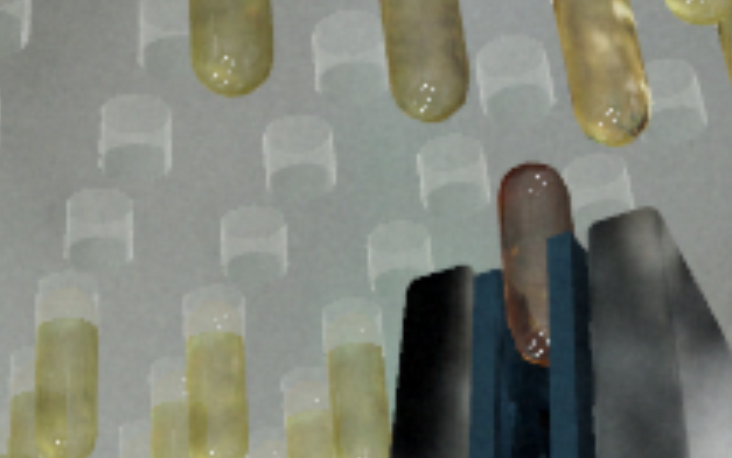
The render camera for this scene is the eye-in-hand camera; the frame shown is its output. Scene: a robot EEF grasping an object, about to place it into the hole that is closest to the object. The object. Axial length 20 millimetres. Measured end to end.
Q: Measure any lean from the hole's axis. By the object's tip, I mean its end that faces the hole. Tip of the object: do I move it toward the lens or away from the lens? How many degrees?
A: Toward the lens, 8.1°

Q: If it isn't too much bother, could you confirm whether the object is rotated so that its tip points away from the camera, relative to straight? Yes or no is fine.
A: Yes

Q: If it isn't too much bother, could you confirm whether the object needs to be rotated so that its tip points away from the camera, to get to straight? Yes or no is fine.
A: No

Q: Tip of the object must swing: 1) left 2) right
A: 1

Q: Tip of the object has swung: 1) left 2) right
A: 2

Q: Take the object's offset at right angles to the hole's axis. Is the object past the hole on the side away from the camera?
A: No
